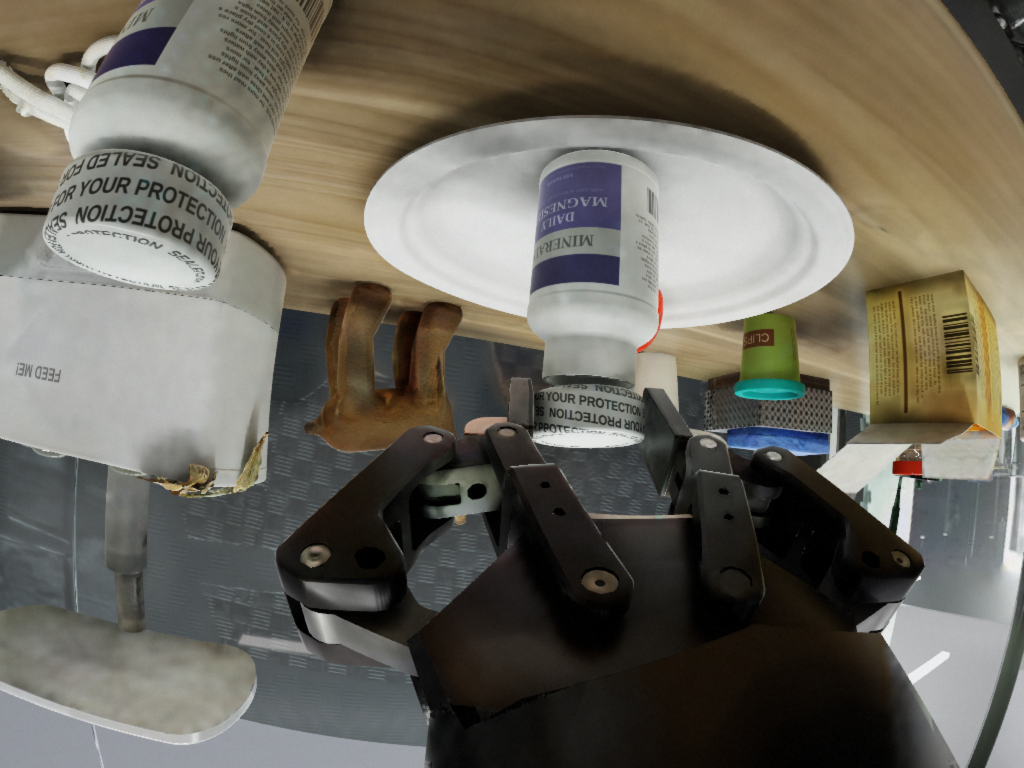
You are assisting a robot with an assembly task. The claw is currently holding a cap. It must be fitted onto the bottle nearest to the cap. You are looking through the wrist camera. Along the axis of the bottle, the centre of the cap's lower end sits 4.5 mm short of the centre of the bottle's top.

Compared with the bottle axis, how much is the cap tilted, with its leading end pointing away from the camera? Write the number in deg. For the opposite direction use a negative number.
+6

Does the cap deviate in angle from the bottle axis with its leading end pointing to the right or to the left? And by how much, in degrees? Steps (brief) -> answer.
Leading end at (587, 397)
10 mm back along its center line: (586, 425)
If it were straight, that would be at (584, 426)
The difference has a component of 2.1 px to the right
At about 2.91 px/mm, that's 2.1 / 2.91 = 0.7 mm
Its back end leans asin(0.7 / 10) = 4° that way, so its leading end points to the left
Answer: 4° left

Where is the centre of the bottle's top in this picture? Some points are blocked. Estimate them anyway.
(588, 383)

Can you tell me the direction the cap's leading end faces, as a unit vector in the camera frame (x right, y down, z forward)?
[0.04, -0.97, 0.25]

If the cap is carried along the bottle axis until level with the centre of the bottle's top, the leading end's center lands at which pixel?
(588, 384)
